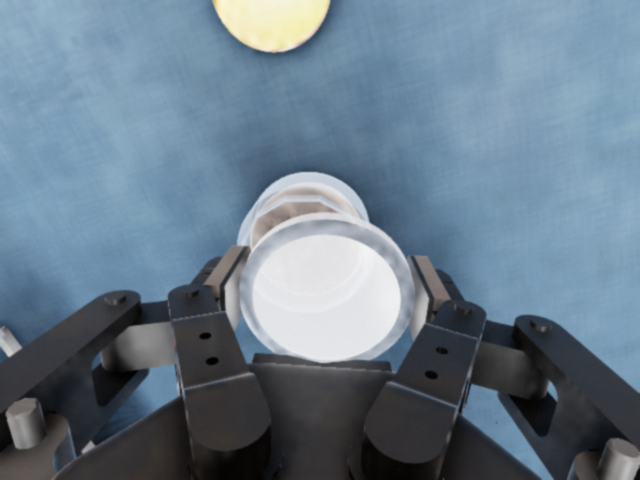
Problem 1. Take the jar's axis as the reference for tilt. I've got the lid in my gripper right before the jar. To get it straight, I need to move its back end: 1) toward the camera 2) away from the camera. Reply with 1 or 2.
1
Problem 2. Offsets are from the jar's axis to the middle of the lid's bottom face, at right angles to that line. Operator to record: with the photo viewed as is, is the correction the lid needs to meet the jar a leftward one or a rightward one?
Leftward
